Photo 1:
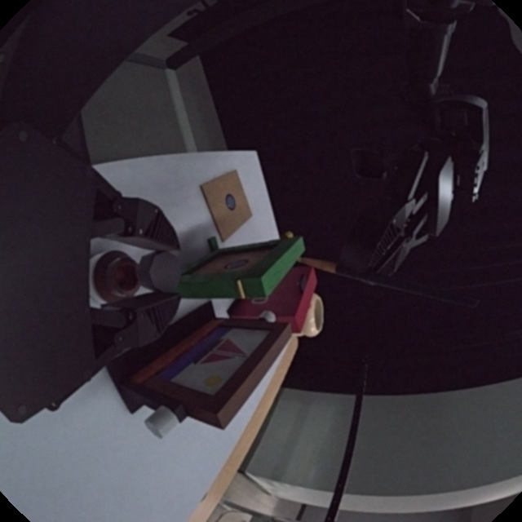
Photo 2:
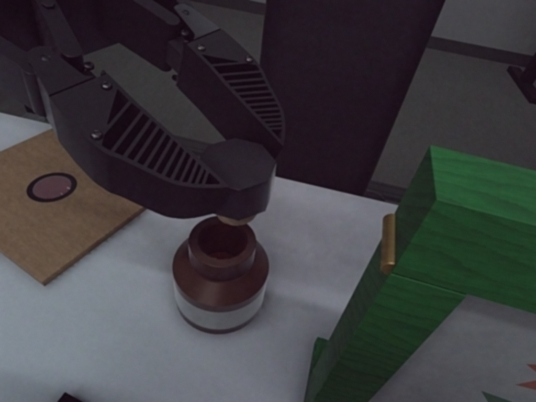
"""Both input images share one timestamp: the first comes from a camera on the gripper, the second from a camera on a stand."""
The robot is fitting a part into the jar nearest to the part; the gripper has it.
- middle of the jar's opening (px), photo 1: [127, 276]
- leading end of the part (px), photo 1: [145, 271]
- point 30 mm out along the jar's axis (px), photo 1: [145, 274]
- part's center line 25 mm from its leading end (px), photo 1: [163, 271]
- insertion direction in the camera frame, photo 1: [-0.88, 0.10, 0.46]
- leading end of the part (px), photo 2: [236, 209]
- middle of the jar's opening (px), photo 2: [222, 239]
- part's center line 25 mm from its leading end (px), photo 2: [236, 169]
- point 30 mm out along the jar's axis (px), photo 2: [224, 195]
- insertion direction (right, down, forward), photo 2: [-0.12, 0.72, 0.68]
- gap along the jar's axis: 22.5 mm
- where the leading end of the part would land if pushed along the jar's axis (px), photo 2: [233, 241]
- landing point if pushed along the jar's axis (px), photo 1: [131, 273]
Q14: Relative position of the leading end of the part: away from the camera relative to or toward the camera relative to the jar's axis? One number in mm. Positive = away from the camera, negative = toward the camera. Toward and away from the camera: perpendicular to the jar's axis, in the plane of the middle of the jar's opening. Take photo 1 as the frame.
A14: 5.1
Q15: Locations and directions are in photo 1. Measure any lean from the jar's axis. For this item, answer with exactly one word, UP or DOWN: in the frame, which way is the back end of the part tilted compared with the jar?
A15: DOWN
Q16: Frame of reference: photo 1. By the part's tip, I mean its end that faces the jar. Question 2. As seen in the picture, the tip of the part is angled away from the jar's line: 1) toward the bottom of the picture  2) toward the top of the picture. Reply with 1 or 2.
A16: 2
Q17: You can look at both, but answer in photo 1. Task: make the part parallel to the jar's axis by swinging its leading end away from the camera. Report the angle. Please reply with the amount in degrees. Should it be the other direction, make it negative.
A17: -1
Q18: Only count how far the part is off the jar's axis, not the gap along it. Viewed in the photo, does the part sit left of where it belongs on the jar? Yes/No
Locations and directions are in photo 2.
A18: No
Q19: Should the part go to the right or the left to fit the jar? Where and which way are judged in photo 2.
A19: It should go to the left.
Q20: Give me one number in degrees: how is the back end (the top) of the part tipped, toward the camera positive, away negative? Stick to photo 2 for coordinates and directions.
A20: +3°
